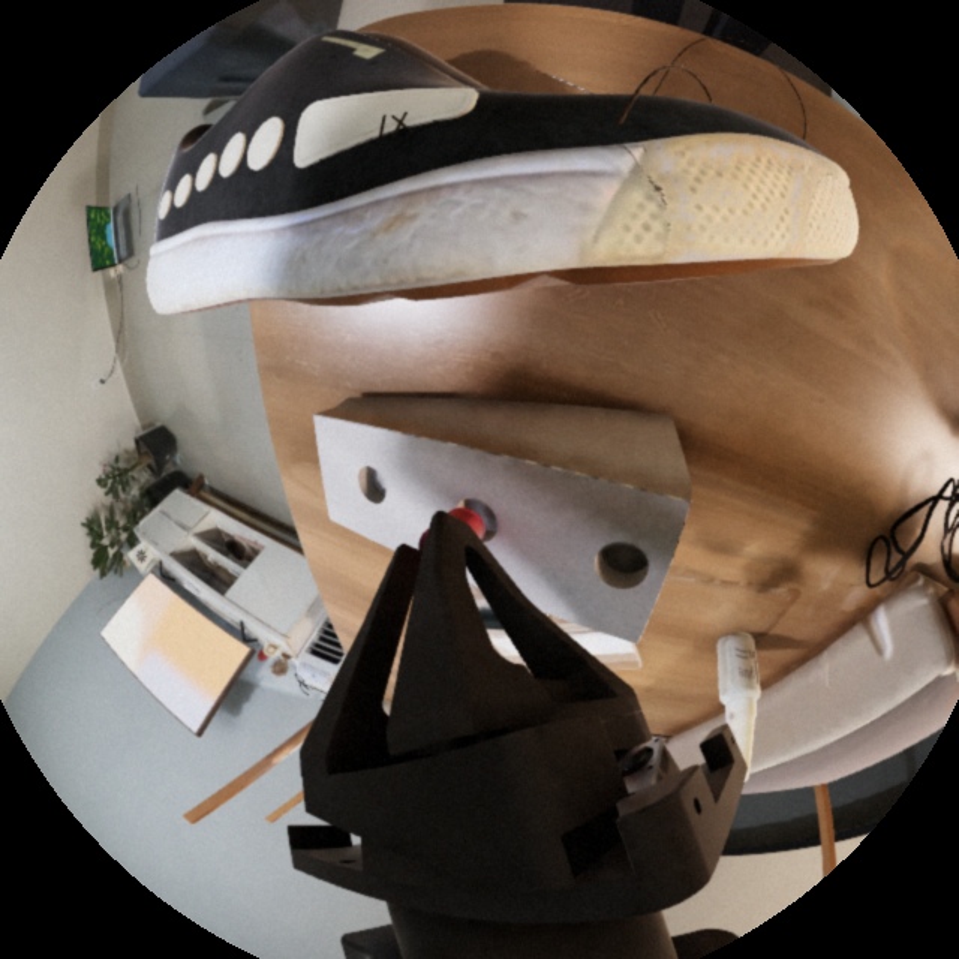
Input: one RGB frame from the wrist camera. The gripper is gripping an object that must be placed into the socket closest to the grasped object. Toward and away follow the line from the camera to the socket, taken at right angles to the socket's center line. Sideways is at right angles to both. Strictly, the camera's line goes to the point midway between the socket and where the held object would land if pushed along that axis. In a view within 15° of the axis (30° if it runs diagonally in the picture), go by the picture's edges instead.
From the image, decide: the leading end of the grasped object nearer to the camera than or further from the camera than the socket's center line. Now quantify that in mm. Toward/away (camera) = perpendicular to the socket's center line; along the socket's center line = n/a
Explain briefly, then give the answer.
Leading end at [463, 528], socket at [475, 520]
Gap along the axis ≈ 5.1 mm
Pushed straight in, it lands at [470, 522]
Its miss has a component of 5.2 px further from the camera
Scale that way ≈ 1.82 px/mm
Offset = 5.2 / 1.82 = 2.9 mm
Final answer: Further, 2.9 mm
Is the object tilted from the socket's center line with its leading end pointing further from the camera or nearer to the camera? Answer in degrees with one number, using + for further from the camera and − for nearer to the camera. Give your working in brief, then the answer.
Leading end at [463, 528]
10 mm back along its center line: [455, 537]
If it were straight, that would be at [449, 540]
The difference has a component of 5.7 px nearer to the camera
At about 1.82 px/mm, that's 5.7 / 1.82 = 3.1 mm
Its back end leans asin(3.1 / 10) = 18° that way, so its leading end points further from the camera
Final answer: 18
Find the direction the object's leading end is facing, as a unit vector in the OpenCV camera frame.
[0.27, -0.20, 0.94]
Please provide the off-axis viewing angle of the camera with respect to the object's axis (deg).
27°
